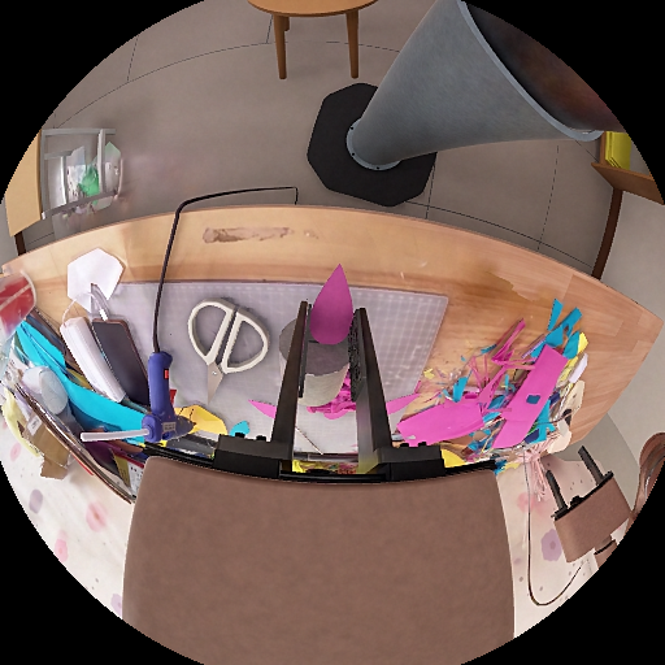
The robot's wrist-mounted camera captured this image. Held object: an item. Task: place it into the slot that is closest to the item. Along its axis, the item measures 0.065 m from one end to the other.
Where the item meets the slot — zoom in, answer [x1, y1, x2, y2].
[250, 240, 390, 380]
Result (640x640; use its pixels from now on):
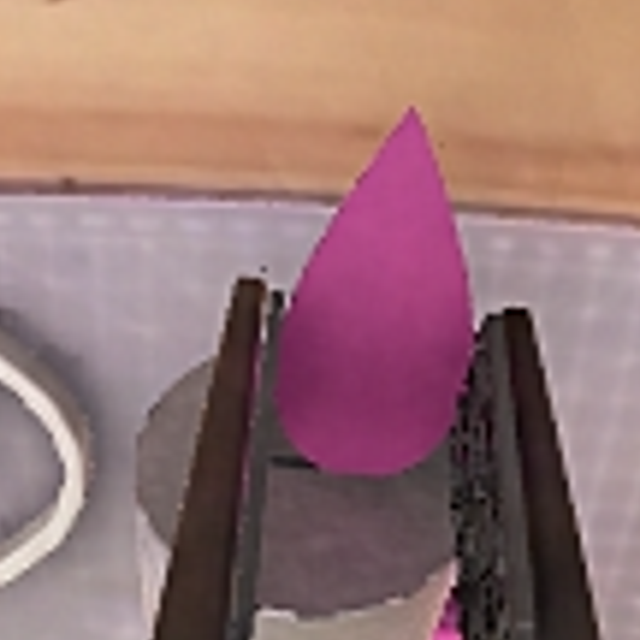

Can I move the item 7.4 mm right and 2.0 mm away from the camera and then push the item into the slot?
No. That move goes the wrong way. Shift the item 7.4 mm left and 2.0 mm away from the camera. Then push it straight in.
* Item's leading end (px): x=356, y=472
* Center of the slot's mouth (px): x=308, y=464
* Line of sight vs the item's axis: 39°
